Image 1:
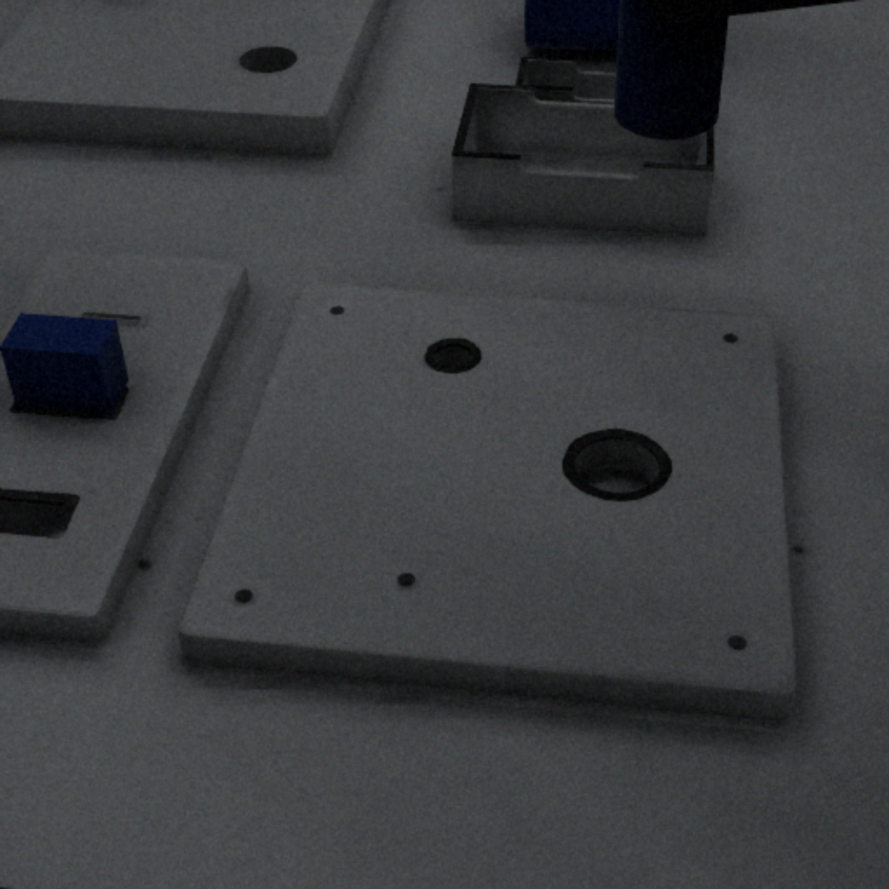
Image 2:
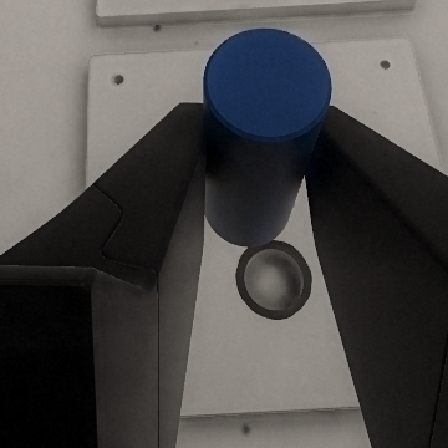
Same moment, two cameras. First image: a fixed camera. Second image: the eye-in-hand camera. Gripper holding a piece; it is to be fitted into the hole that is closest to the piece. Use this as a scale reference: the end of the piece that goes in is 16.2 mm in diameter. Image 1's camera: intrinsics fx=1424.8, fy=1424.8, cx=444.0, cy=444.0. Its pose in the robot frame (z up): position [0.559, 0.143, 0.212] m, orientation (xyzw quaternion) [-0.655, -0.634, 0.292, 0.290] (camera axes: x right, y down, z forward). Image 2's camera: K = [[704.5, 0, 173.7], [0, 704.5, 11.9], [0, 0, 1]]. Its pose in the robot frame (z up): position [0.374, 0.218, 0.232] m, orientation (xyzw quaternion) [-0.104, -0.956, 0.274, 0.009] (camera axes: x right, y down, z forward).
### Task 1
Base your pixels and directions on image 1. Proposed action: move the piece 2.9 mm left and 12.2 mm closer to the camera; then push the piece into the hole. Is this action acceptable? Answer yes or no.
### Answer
No. That move goes the wrong way. Move the piece 2.9 mm left and 12.2 mm farther from the camera. Then slide it straight in.
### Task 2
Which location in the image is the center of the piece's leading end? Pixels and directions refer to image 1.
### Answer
(665,116)
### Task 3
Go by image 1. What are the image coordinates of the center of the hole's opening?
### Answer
(617,463)
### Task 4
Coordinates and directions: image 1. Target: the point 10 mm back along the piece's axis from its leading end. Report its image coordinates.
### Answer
(670,57)
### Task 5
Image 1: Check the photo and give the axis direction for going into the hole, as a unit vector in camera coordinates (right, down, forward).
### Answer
[0.01, 0.75, 0.66]
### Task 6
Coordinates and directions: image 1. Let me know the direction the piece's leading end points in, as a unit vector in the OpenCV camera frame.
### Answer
[0.03, 0.75, 0.66]
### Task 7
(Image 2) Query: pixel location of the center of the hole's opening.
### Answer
(273,278)
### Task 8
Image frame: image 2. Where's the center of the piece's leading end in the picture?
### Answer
(246,203)
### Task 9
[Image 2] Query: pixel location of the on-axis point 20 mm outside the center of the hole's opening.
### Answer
(280,263)
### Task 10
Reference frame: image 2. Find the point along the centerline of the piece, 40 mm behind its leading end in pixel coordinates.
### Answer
(261,112)
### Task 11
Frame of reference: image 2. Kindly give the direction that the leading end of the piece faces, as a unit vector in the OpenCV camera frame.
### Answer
[0.04, 0.54, 0.84]
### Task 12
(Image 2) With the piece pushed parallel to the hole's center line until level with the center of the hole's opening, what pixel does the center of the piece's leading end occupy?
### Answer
(232,290)
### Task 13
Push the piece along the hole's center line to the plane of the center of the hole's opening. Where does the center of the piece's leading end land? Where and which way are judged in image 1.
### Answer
(627,506)
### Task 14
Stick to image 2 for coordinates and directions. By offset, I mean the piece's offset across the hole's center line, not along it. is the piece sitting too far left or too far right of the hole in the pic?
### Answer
too far left
